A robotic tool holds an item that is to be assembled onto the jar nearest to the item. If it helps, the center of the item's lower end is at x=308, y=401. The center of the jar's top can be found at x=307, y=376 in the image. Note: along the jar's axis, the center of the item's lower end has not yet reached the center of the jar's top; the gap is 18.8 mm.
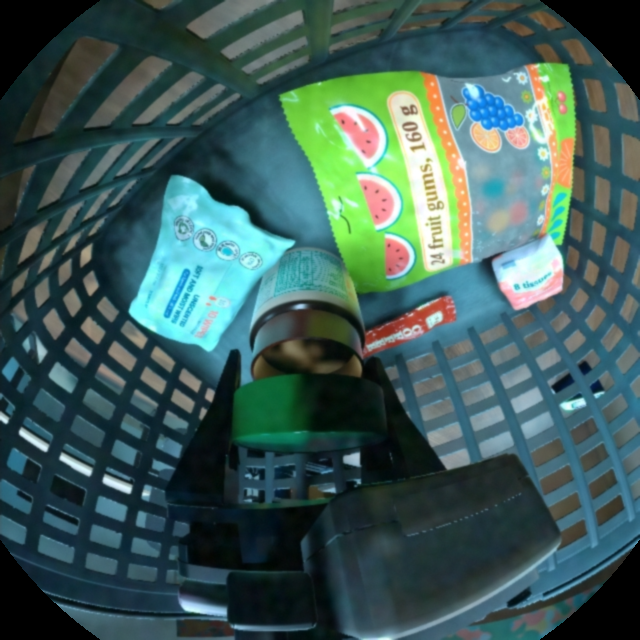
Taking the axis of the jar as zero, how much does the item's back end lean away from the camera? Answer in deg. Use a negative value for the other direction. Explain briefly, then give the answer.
If it were straight, the item would be seen about 60° from end-on
It's seen about 73° from end-on
Its back end leans 73 - 60 = 13° further from the camera, so its leading end points nearer to the camera
Answer: 13

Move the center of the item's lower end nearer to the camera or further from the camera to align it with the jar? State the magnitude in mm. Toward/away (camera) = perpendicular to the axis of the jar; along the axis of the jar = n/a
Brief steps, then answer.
Leading end at x=308, y=401, jar at x=307, y=376
Gap along the axis ≈ 18.8 mm
Pushed straight on, it lands at x=308, y=368
Its miss has a component of 7.4 px nearer to the camera
Scale that way ≈ 1.16 px/mm
Offset = 7.4 / 1.16 = 6.4 mm
Answer: Further, 6.4 mm
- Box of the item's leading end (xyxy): [234, 372, 382, 418]
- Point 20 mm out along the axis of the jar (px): x=308, y=410
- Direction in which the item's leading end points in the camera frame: [-0.05, -0.83, 0.56]
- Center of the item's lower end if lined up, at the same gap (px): x=308, y=408
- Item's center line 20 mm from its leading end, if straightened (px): x=309, y=442
